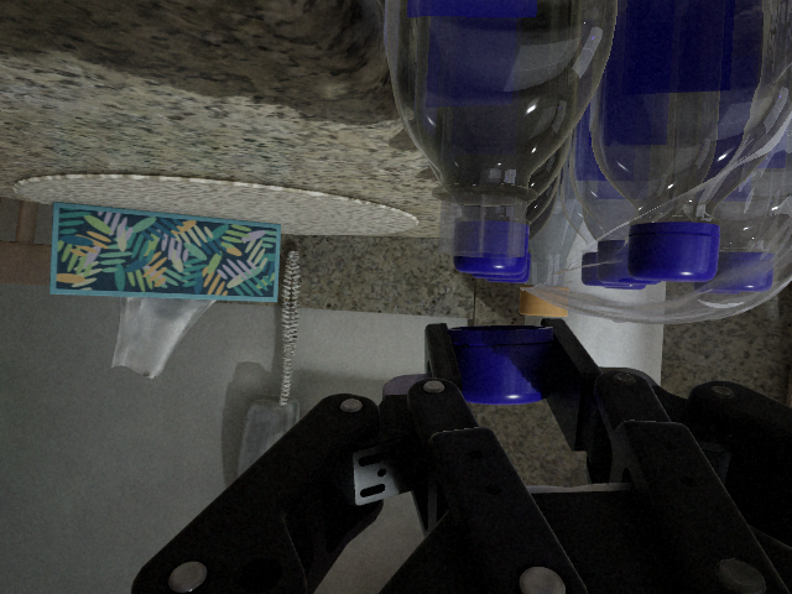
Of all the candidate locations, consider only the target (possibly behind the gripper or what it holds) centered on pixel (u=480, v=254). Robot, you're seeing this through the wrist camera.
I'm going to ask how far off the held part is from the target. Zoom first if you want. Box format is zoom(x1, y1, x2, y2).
zoom(420, 190, 640, 410)
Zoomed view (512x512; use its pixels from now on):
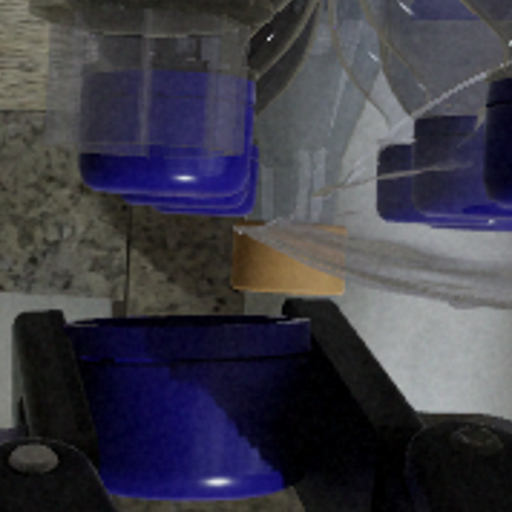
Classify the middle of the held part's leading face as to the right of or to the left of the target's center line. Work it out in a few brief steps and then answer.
Leading end at (182, 320), target at (142, 150)
Gap along the axis ≈ 21.4 mm
Pushed straight on, it lands at (191, 147)
Its miss has a component of 48.8 px right
Scale that way ≈ 7.97 px/mm
Offset = 48.8 / 7.97 = 6.1 mm
Answer: Right
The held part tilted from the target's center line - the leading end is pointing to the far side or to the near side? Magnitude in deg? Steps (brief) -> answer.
If it were straight, the held part would be seen about 93° from end-on
It's seen about 93° from end-on
Its back end leans 93 - 93 = 0°
Answer: 0 degrees
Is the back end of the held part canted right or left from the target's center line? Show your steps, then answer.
Leading end at (182, 320)
20 mm back along its center line: (186, 483)
If it were straight, that would be at (173, 482)
The difference has a component of 12.5 px right
At about 8.21 px/mm, that's 12.5 / 8.21 = 1.5 mm
Its back end leans asin(1.5 / 20) = 4° that way, so its leading end points left
Answer: Right
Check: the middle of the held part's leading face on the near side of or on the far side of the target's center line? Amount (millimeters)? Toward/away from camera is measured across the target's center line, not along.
Unclear from this view: probably between 16.0 mm to the near side and 6.0 mm to the far side. I'd look again from closer, or from another side.
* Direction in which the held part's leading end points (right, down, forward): [-0.02, -1.00, 0.01]
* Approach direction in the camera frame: [0.05, -1.00, -0.01]
